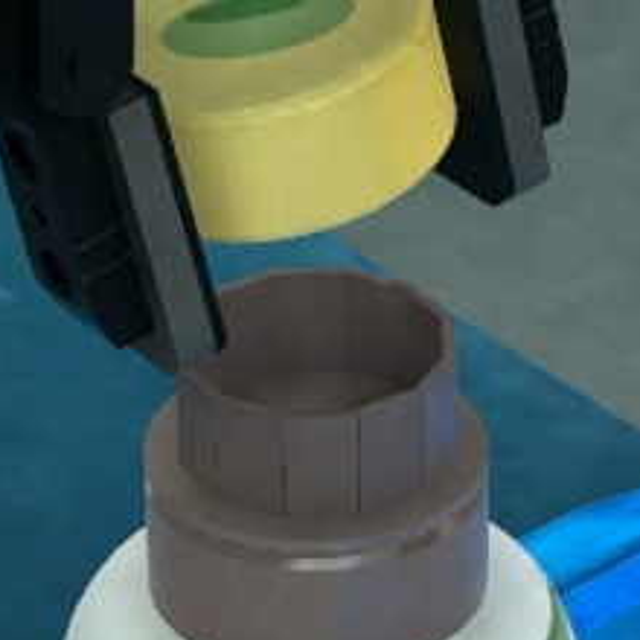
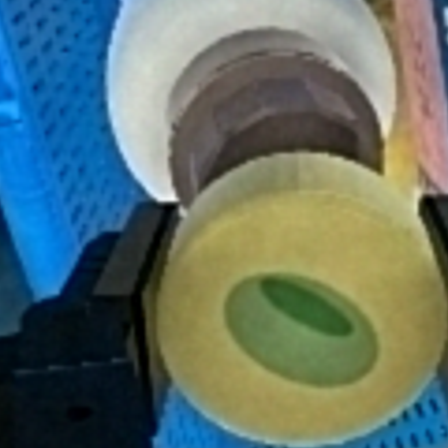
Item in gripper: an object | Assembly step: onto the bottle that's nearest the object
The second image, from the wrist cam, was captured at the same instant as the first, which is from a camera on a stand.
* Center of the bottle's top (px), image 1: (315, 340)
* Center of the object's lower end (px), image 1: (289, 152)
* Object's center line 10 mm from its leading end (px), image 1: (271, 79)
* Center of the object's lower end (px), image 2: (301, 274)
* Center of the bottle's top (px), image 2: (292, 193)
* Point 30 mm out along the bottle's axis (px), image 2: (326, 279)
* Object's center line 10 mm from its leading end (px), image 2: (301, 304)
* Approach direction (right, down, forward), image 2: [-0.18, -0.35, 0.92]
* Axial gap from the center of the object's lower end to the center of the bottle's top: 27.3 mm
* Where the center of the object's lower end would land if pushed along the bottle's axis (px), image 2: (273, 196)
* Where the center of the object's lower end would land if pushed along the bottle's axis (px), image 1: (292, 349)
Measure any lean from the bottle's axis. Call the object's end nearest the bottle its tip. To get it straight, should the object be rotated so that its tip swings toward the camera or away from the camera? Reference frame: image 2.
Toward the camera
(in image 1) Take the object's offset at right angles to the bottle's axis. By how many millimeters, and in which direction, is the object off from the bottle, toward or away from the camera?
2.0 mm toward the camera
